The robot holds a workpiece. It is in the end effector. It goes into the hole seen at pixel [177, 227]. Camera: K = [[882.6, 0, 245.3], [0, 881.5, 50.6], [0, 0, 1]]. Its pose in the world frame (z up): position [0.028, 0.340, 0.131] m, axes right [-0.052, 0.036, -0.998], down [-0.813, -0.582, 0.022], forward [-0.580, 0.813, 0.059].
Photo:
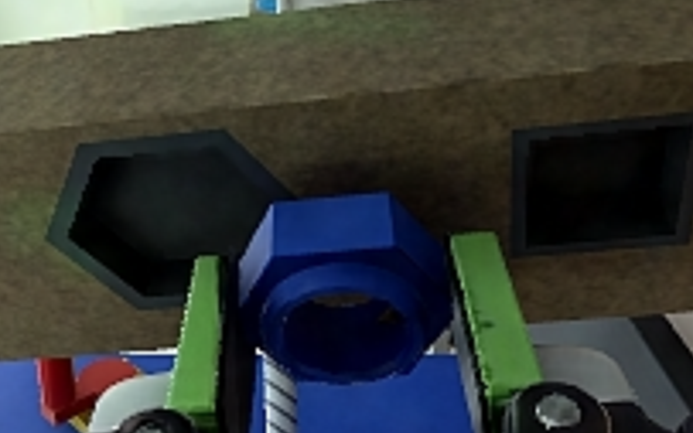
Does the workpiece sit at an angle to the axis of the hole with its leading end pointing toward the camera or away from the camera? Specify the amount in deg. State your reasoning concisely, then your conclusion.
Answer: If it were straight, the workpiece would be seen about 49° from end-on
It's seen about 49° from end-on
Its rear end leans 49 - 49 = 0°
=> 0°
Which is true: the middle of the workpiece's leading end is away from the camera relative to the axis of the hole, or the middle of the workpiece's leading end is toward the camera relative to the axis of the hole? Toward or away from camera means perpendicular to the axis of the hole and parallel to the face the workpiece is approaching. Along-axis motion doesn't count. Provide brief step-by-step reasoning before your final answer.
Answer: Leading end at (340, 264), hole at (177, 227)
Gap along the axis ≈ 10.8 mm
Pushed straight in, it lands at (337, 220)
Its miss has a component of 13.8 px toward the camera
Scale that way ≈ 3.64 px/mm
Offset = 13.8 / 3.64 = 3.8 mm
=> toward
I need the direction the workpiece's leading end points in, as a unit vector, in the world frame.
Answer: [-0.01, 1.00, 0.00]
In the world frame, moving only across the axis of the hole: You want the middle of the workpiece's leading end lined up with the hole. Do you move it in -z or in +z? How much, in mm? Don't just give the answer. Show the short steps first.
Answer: Move right ≈ -30.6 mm, along [-0.07, 0.00, -1.00]
Move away from the camera ≈ 3.8 mm, along [-1.00, 0.00, 0.07]
z: -30.6 × -1.0 + 3.8 × 0.07 = 30.9 mm
=> 30.9 mm +z
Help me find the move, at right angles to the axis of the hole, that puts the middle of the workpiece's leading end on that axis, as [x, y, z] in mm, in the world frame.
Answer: [-1.7, 0.0, 30.7]
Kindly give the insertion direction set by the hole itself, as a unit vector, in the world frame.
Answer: [0.00, 1.00, 0.00]
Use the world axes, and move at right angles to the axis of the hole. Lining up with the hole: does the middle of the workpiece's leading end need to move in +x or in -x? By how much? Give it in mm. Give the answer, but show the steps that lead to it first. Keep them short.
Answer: Move right ≈ -30.6 mm, along [-0.07, 0.00, -1.00]
Move away from the camera ≈ 3.8 mm, along [-1.00, 0.00, 0.07]
x: -30.6 × -0.07 + 3.8 × -1.0 = -1.7 mm
=> 1.7 mm -x
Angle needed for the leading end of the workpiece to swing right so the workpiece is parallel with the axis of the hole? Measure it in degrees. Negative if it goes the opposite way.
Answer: 0
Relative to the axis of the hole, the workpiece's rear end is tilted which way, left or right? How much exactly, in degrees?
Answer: 0°
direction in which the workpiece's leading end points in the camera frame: [0.04, -0.57, 0.82]
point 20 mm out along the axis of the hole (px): (166, 312)
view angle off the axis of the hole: 47°
